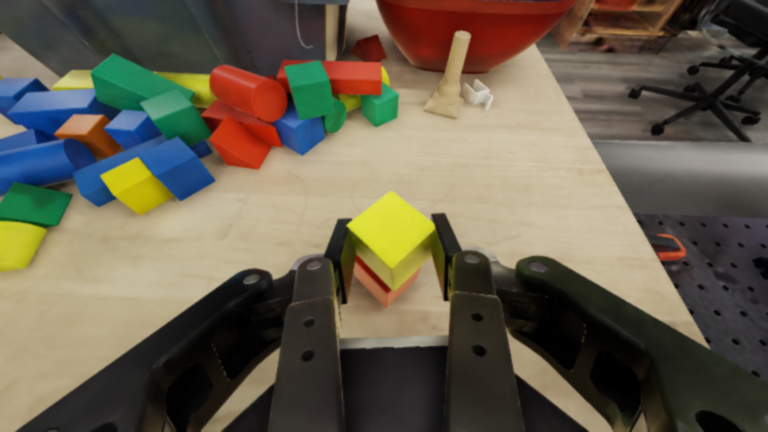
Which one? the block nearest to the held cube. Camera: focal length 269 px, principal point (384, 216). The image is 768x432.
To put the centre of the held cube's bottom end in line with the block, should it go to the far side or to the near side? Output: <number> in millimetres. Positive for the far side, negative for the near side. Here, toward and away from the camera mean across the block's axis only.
+1.9

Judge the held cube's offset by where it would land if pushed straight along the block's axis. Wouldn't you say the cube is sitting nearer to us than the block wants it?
Yes

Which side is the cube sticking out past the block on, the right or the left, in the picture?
right

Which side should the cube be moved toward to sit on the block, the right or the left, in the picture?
left

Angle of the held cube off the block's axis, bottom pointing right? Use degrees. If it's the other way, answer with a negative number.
+5

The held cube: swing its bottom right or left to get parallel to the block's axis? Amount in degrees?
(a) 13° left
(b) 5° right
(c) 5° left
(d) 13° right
c
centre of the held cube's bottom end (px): (393, 254)
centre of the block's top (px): (387, 257)
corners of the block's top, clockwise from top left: (350, 255), (387, 225), (424, 258), (387, 294)
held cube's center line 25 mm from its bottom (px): (391, 230)
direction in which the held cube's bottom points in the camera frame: [0.07, 0.56, 0.83]
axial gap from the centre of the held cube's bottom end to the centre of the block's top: 8.1 mm
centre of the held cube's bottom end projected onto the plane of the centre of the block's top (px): (392, 260)
